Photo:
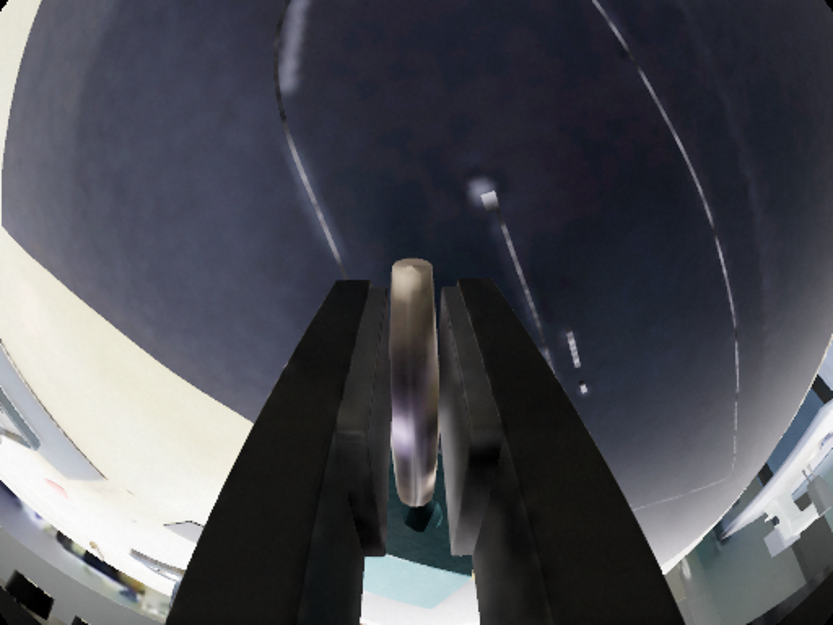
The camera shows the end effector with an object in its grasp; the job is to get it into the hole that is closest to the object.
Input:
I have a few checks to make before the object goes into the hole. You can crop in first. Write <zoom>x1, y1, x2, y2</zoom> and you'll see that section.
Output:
<zoom>340, 390, 510, 560</zoom>
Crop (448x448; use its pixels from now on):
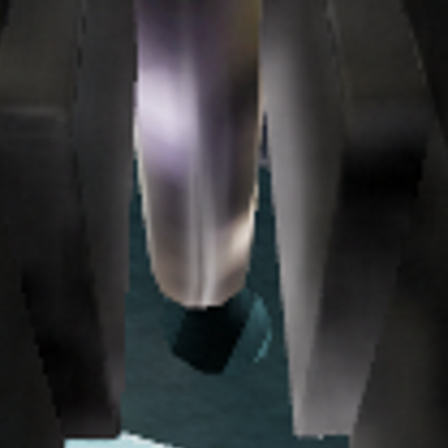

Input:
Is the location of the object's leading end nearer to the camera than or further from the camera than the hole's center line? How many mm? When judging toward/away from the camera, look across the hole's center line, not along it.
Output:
further, 0.6 mm

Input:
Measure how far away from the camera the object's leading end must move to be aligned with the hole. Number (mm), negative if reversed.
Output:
-0.6

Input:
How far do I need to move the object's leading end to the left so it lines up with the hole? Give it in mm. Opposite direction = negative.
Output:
-4.1

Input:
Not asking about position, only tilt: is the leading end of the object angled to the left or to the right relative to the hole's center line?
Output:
right

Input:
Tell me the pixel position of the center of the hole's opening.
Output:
(216, 324)

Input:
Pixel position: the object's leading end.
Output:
(200, 266)

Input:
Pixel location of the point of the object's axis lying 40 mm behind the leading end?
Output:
(196, 16)

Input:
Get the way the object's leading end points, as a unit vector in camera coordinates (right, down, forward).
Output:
[0.01, 0.85, 0.53]

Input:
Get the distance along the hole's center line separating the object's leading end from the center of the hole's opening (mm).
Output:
11.3 mm

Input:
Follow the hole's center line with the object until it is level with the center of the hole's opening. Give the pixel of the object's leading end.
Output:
(186, 308)

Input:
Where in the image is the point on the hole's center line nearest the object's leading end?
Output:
(234, 283)

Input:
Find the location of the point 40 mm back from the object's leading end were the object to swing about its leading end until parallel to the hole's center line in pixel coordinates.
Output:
(278, 25)
